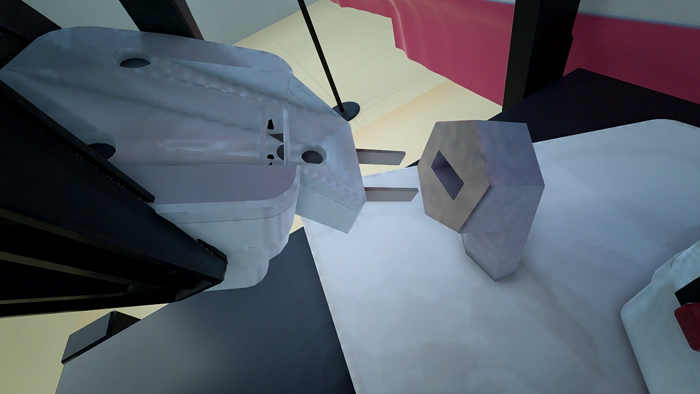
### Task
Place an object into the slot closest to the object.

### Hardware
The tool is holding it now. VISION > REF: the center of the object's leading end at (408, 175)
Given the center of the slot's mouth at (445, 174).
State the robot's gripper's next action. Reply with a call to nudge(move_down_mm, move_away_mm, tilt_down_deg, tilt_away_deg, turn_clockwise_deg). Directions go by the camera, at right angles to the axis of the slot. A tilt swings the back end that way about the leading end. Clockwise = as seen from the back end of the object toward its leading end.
nudge(-0.5, -0.3, 1, 1, -13)

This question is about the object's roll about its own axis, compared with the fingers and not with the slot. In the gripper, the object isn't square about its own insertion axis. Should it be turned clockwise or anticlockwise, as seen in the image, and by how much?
anticlockwise, 5°

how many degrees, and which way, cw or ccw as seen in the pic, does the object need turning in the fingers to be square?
5° ccw
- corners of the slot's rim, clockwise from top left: (438, 149), (464, 183), (453, 201), (430, 167)
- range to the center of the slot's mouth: 8.3 cm

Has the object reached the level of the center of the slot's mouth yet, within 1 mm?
no
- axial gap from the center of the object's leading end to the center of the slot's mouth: 11.8 mm
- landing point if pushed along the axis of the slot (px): (445, 176)
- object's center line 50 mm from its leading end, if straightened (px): (208, 175)
